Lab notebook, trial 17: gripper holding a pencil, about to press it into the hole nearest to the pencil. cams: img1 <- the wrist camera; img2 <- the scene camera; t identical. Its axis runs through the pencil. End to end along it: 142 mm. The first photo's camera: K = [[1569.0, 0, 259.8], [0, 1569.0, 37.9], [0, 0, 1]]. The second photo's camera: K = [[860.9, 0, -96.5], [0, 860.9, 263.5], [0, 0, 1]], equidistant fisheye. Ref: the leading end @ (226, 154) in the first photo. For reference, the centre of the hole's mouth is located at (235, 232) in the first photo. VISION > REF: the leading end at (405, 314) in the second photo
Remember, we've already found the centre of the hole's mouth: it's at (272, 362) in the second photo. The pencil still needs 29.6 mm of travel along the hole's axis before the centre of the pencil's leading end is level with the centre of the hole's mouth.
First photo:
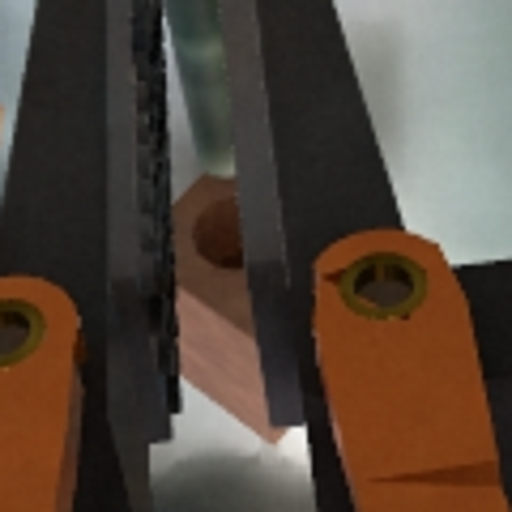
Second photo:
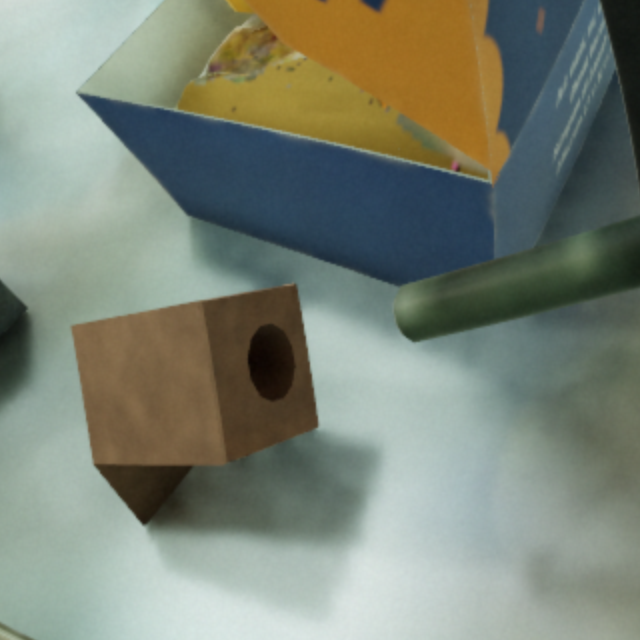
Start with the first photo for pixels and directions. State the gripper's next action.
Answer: Swing the pencil's tail end 4° farther from the camera, pivoting on its leading end. Shift the pencil 0.007 m farther from the camera. Then push it straight in.
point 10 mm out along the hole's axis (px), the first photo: (230, 195)
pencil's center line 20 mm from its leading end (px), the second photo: (529, 282)
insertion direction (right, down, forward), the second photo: [-0.47, 0.18, 0.87]
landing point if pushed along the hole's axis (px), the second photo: (248, 339)
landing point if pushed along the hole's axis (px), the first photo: (242, 272)
